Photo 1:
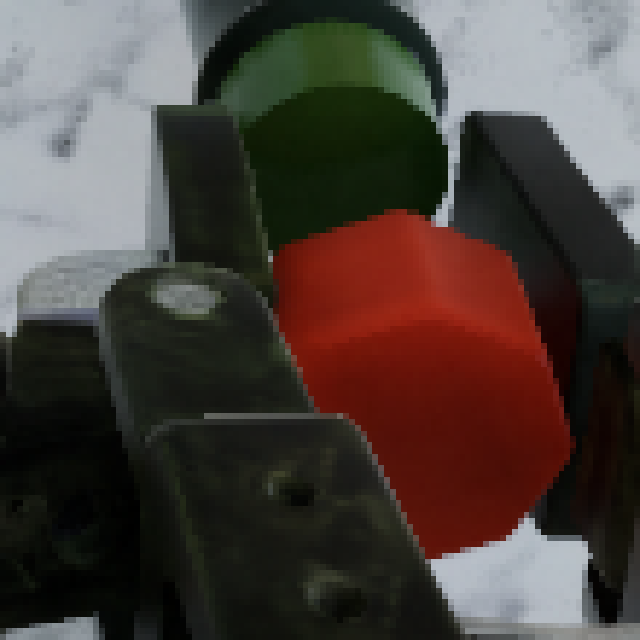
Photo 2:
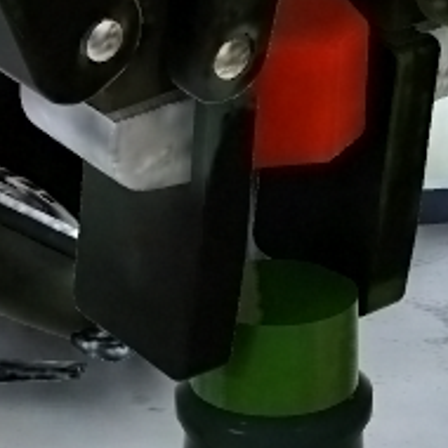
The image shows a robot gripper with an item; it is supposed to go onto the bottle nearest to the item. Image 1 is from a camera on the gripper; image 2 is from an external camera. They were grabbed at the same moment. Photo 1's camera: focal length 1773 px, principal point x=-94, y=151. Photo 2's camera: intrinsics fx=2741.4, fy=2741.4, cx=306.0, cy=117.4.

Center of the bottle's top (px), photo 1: x=337, y=179
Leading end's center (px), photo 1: x=380, y=342
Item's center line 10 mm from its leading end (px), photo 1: x=403, y=414
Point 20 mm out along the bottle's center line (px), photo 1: x=370, y=316
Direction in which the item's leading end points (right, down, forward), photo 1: [0.07, -0.45, 0.89]
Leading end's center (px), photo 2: x=258, y=124
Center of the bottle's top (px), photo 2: x=275, y=291
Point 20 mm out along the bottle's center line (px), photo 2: x=274, y=134
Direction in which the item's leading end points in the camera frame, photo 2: [-0.07, 0.91, 0.41]
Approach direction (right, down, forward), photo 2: [0.00, 0.94, 0.34]
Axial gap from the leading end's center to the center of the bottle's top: 21.0 mm
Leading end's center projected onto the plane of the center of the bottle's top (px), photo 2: x=258, y=288
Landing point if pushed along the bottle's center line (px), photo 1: x=344, y=197
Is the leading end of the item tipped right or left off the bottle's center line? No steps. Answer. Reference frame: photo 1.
Left
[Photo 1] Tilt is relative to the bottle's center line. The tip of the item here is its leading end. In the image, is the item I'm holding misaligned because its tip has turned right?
No
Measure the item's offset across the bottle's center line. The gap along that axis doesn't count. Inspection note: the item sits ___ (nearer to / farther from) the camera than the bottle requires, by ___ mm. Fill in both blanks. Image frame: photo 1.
Farther from, 2.1 mm
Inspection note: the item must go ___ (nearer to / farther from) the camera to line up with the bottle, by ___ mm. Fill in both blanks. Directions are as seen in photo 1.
Nearer to, 2.1 mm
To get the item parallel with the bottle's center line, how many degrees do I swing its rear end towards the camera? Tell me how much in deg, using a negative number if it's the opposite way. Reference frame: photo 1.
-5
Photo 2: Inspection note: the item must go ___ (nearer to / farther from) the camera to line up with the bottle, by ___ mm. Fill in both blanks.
Nearer to, 0.8 mm
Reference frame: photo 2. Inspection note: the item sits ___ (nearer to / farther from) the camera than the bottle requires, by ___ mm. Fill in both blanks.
Farther from, 0.8 mm
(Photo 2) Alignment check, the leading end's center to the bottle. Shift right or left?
Right
